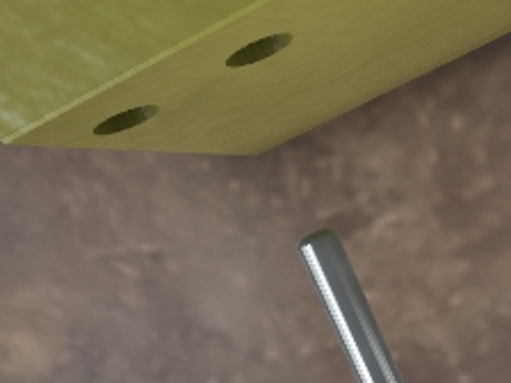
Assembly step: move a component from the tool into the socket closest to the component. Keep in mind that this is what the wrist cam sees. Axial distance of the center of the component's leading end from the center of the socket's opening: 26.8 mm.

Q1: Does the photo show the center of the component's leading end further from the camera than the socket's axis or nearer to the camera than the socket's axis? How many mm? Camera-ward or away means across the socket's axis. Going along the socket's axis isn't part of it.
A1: 2 mm further
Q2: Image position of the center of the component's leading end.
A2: (313, 233)
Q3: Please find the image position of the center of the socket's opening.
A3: (259, 50)
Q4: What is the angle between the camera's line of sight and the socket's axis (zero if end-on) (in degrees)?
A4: 77
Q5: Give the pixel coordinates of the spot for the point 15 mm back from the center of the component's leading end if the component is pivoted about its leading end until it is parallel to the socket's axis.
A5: (351, 319)
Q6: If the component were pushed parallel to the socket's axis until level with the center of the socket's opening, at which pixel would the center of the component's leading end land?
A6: (239, 63)
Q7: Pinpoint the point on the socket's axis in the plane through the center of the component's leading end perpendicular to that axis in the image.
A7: (334, 223)
